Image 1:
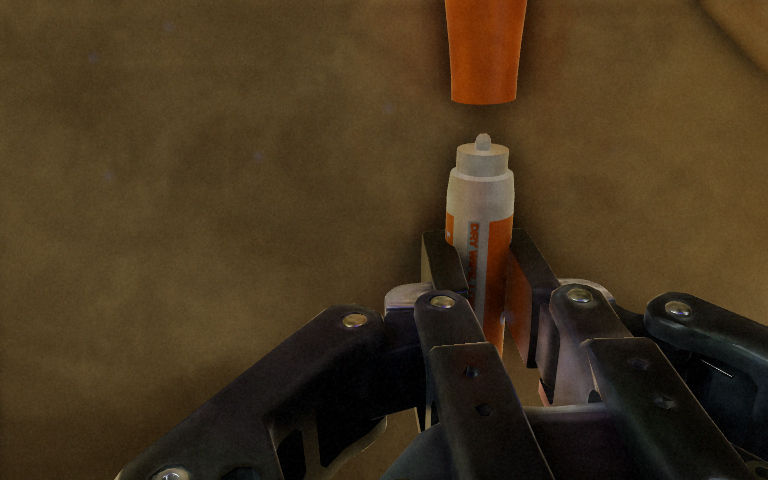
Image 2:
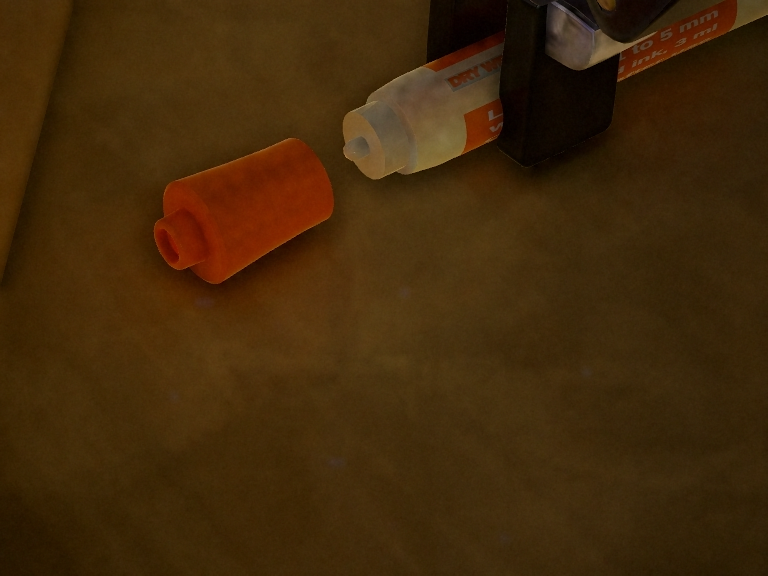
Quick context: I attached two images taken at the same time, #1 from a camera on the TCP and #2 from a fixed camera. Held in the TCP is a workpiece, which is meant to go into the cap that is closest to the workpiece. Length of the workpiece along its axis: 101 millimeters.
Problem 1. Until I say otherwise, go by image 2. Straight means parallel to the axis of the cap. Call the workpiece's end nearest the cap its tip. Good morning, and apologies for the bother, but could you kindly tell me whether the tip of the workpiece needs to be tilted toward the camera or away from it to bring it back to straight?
Toward

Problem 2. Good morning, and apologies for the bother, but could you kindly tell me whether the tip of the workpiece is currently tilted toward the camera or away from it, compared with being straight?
Away

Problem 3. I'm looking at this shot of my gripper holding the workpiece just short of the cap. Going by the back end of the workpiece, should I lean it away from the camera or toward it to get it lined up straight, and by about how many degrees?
Away from the camera, 2°

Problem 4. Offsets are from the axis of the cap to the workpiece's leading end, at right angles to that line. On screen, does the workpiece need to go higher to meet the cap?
No

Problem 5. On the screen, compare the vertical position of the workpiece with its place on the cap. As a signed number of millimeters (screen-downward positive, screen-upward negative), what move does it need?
+1.1 mm

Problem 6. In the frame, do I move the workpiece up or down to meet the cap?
down

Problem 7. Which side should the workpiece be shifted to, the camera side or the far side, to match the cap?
The far side, 1.2 mm.

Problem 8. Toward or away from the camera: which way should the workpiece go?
Away from the camera
